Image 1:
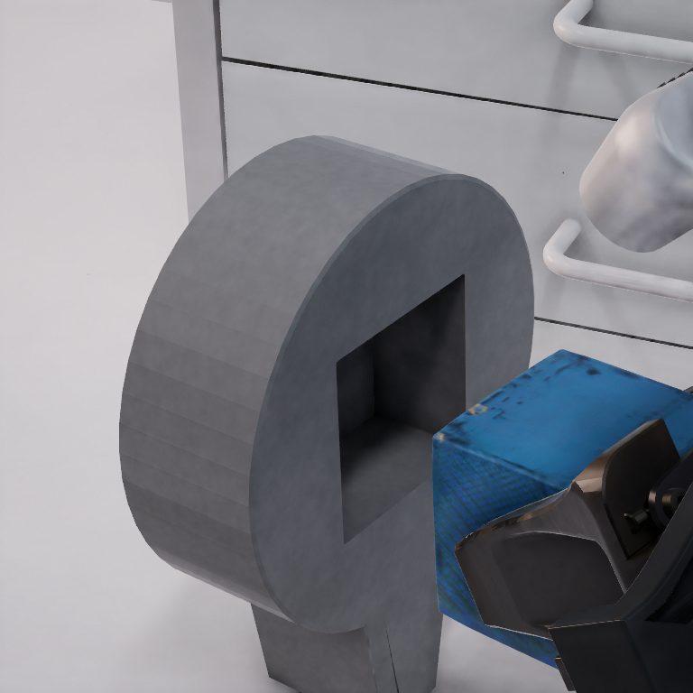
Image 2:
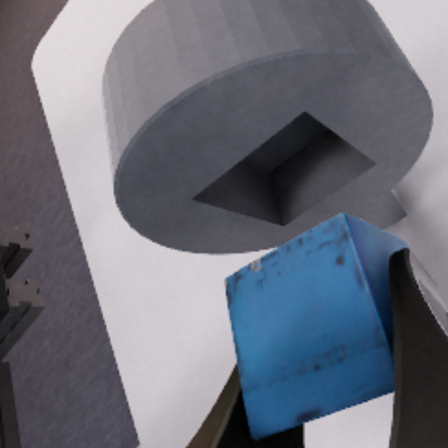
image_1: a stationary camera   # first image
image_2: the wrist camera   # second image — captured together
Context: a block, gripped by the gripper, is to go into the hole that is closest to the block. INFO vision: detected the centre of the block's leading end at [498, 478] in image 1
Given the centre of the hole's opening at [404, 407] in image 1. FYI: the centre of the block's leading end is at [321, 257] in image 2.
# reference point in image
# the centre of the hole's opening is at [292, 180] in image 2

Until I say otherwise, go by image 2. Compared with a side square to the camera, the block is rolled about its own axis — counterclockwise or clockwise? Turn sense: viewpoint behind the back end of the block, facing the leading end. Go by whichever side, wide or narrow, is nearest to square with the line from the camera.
Counterclockwise
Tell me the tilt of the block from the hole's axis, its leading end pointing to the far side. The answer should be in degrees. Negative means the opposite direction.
-0.4
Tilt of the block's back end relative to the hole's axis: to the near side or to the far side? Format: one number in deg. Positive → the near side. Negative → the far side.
-0.4
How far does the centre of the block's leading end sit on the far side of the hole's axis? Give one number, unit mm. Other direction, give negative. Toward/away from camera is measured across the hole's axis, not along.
8.1
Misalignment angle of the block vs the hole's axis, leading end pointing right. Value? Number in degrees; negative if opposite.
3.9
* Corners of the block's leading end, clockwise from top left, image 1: [428, 434], [560, 345], [561, 517], [435, 613]
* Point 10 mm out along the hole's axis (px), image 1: [438, 420]
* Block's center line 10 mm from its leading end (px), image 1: [532, 492]
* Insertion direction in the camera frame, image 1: [-0.79, -0.28, 0.54]
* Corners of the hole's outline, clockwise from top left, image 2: [190, 199], [305, 110], [377, 164], [283, 226]
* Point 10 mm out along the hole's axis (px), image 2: [300, 201]
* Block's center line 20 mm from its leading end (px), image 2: [337, 310]
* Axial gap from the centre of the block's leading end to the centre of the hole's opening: 30.2 mm
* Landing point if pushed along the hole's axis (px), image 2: [296, 190]
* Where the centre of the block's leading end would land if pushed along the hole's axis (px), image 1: [396, 439]
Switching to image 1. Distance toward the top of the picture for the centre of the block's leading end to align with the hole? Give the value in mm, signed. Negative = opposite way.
8.0
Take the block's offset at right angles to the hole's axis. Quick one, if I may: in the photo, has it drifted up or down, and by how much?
Down, 8.0 mm
